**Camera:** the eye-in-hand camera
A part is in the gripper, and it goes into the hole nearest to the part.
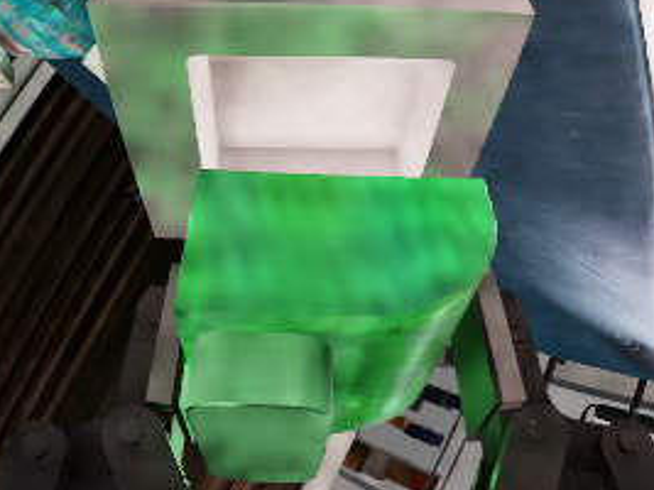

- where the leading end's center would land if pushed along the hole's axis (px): [326, 159]
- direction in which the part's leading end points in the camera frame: [-0.02, -0.63, 0.77]
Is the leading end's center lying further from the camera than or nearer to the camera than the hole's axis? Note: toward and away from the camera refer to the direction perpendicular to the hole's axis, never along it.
further
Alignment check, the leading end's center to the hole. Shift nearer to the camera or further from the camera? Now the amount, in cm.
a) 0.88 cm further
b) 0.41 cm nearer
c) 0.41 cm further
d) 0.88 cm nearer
b
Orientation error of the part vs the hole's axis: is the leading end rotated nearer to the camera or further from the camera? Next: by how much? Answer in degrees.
8 degrees further
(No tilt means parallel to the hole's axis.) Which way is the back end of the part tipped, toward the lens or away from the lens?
Toward the lens
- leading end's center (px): [331, 263]
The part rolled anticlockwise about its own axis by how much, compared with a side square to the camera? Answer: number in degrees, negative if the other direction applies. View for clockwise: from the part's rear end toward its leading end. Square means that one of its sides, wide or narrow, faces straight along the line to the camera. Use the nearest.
-6
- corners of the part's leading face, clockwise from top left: [197, 163], [487, 175], [424, 326], [217, 321]
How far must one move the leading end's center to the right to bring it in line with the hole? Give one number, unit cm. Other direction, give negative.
-0.29
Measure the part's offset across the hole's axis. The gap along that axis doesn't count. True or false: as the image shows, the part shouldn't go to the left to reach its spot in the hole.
False
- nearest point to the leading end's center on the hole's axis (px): [319, 256]
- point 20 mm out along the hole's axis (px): [318, 211]
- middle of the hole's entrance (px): [315, 151]
